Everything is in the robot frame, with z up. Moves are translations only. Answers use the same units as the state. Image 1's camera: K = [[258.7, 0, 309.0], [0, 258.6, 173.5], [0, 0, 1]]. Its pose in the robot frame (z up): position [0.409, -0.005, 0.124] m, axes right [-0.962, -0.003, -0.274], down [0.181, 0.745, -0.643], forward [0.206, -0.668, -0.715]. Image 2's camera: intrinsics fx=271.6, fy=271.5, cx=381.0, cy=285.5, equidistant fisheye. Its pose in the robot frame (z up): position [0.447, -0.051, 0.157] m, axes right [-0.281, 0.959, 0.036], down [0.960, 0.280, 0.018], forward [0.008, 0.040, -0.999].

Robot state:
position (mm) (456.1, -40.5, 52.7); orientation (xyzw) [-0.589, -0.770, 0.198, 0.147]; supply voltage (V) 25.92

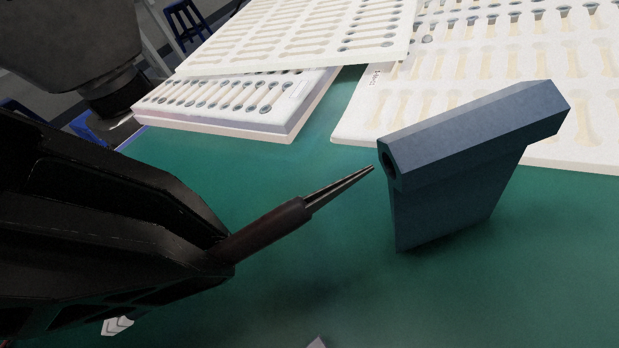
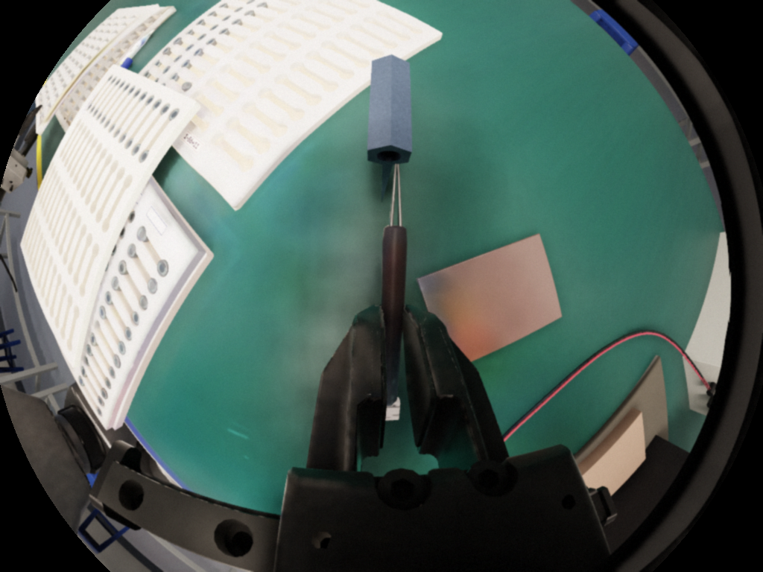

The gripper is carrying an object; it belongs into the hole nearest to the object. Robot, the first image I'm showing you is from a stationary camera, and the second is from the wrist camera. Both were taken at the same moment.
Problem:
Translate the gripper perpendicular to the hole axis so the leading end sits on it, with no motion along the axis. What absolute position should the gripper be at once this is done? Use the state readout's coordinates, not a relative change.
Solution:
(456.8, -43.0, 47.2)

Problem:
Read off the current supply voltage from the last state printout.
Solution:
25.92 V
